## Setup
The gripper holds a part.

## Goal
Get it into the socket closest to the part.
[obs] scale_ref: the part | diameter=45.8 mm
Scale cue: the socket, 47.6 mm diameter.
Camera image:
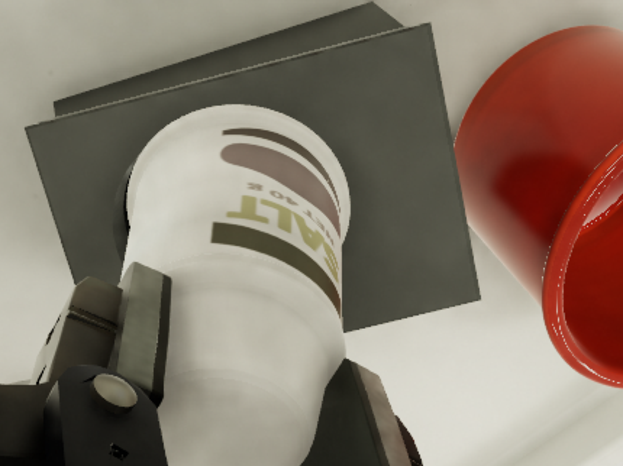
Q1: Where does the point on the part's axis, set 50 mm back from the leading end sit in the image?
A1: (225, 362)
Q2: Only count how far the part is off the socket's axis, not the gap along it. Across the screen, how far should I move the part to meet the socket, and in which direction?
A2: 7.4 mm to the left
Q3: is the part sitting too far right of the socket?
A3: yes
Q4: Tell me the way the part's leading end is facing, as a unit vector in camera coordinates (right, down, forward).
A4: [0.02, -0.63, 0.77]
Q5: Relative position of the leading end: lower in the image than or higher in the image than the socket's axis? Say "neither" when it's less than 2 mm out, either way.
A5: higher
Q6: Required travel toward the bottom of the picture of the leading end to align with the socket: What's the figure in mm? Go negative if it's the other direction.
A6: 9.7
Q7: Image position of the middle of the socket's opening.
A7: (210, 225)
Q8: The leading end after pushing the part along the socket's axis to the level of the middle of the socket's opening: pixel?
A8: (240, 185)
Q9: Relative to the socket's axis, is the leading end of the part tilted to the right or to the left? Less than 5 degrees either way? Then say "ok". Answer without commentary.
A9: ok
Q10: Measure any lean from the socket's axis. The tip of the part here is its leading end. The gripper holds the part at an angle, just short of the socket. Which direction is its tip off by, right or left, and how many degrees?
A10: Right, 2.2 degrees
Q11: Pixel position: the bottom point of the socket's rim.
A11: (212, 319)
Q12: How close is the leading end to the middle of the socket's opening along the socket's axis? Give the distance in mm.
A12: Hard to tell when looking along the axis: probably 27 to 51 mm. A look from the side would settle it.
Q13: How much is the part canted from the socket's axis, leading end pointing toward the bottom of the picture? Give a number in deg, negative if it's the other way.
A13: -21.6
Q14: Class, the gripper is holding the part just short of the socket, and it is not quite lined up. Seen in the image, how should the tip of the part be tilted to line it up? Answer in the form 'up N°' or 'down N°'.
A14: down 21.6°
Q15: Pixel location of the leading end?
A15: (238, 207)
